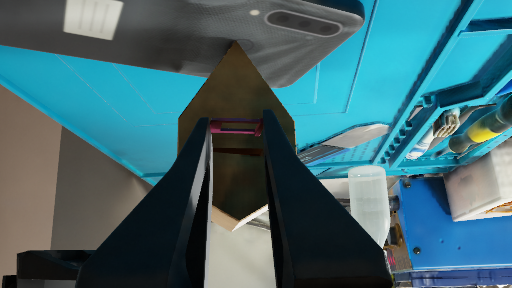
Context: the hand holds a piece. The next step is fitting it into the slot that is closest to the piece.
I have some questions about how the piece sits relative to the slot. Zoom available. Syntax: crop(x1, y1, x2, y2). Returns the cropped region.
crop(160, 70, 280, 190)
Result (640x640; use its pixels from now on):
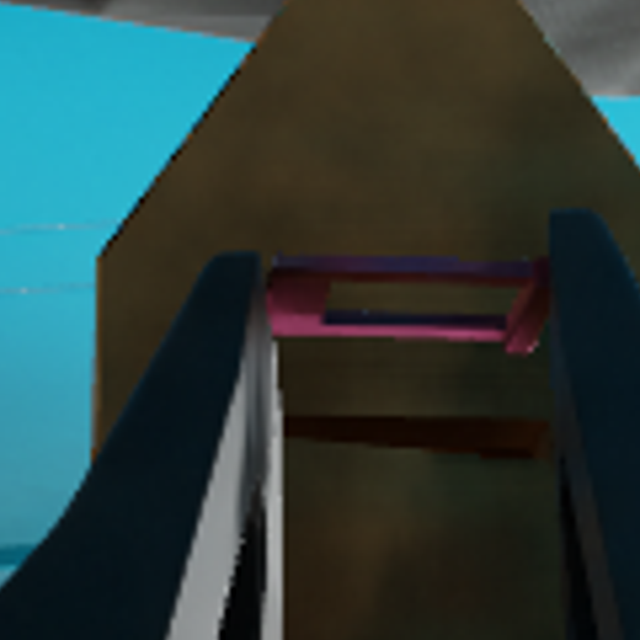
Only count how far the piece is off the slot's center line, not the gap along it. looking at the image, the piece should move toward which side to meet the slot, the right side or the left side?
the right side
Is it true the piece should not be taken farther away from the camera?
Yes
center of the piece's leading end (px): [395, 337]
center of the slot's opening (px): [418, 437]
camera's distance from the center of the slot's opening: 17.6 cm
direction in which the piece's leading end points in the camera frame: [-0.17, 0.31, 0.94]
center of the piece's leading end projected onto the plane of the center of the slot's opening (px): [378, 386]
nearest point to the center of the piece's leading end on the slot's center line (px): [437, 391]
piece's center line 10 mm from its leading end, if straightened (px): [412, 287]
